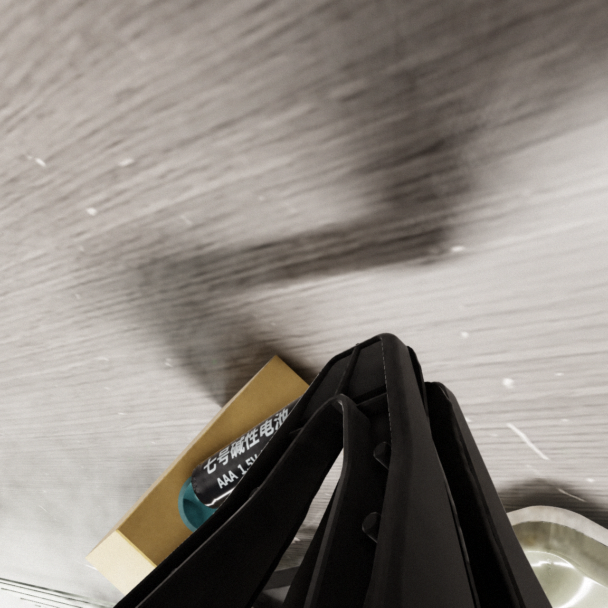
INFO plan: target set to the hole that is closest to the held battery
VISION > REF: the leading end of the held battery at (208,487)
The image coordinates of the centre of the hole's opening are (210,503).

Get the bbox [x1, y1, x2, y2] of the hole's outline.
[182, 474, 237, 532]
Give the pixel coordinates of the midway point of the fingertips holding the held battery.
(392,375)
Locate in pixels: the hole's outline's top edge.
(212,474)
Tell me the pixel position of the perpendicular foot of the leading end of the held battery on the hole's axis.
(214,500)
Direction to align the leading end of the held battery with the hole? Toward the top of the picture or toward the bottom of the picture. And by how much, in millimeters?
Down, 2.6 mm
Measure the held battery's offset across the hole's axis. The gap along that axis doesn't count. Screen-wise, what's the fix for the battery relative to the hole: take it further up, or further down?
Take it further down on the screen.
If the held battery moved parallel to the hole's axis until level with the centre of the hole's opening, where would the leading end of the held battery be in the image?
(204,490)
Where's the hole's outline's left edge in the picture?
(182,500)
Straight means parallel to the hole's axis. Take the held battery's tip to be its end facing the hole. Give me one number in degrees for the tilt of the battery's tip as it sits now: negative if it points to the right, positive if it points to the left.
+23°
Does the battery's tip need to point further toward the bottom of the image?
No
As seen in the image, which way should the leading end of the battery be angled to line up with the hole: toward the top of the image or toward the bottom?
top
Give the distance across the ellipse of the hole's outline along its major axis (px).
58 px
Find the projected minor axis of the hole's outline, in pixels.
55 px
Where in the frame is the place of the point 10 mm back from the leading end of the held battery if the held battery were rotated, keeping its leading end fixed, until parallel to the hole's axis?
(222,476)
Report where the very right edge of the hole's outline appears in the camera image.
(237,505)
